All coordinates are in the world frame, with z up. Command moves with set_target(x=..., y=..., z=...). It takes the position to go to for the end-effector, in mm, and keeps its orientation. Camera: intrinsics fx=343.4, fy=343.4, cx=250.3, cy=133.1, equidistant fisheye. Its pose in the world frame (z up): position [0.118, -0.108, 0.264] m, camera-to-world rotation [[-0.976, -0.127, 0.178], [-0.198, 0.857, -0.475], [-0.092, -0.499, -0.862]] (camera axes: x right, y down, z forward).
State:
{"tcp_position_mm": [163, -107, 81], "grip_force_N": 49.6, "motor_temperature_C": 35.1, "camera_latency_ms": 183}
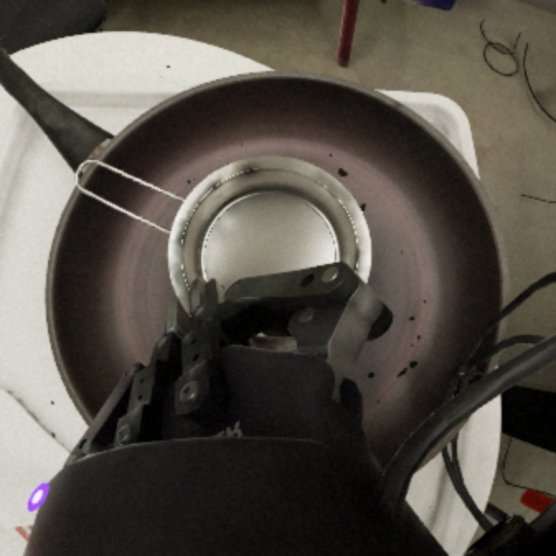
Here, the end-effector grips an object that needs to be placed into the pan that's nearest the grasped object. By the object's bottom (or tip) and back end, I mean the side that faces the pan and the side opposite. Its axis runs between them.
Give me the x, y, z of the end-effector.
[163, -107, 81]
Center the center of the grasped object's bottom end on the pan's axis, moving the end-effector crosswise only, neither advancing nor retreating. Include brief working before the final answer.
Now at [163, -107, 81]
Move by [-5, 14, 0]
x: 163 - 5 = 158
y: -107 + 14 = -93
z: 81 + 0 = 81
Answer: set_target(x=158, y=-93, z=81)
